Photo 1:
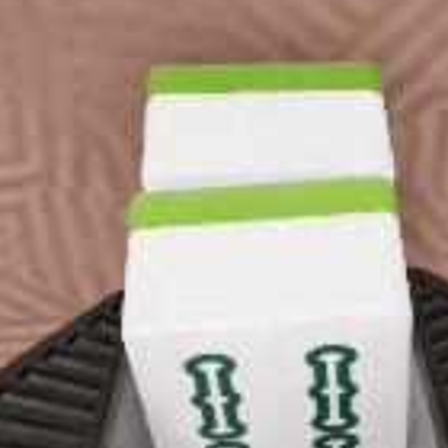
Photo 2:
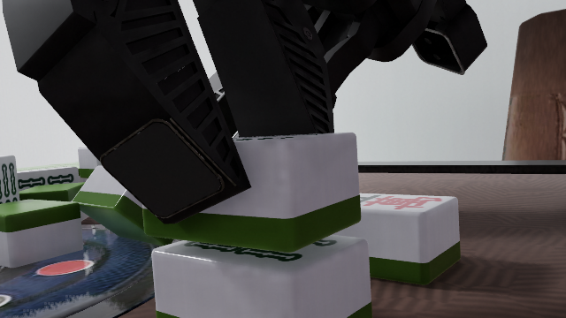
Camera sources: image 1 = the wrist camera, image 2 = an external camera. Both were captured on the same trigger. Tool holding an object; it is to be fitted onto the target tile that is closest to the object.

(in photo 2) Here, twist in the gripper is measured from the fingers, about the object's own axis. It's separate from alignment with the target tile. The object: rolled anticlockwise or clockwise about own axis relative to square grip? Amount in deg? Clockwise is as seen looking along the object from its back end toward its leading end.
0°

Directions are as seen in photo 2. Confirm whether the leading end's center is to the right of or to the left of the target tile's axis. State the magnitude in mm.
Left, 1.0 mm

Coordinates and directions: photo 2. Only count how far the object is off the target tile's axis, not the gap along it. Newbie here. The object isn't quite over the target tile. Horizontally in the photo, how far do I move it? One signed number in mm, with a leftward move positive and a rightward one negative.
-1.0 mm

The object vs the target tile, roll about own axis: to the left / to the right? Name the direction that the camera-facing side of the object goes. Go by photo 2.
Right

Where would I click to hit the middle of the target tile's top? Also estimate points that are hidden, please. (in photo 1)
(271, 290)

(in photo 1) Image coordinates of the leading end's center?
(274, 299)

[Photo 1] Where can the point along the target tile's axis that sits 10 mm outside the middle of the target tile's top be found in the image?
(273, 340)

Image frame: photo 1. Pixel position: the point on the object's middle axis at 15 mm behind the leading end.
(278, 378)

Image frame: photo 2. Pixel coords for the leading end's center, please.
(253, 229)

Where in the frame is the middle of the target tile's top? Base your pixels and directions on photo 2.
(257, 243)

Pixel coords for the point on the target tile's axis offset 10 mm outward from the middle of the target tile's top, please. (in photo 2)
(255, 206)

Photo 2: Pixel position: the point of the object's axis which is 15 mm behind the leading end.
(249, 175)

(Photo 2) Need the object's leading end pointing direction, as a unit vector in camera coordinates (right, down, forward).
[0.06, 1.00, 0.07]

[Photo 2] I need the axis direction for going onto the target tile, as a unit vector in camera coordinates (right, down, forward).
[0.06, 1.00, 0.07]

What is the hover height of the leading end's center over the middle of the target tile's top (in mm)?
3.5 mm

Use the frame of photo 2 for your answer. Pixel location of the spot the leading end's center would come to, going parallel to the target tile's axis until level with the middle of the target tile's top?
(253, 242)

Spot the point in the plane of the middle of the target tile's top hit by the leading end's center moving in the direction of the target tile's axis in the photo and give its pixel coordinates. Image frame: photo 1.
(274, 282)
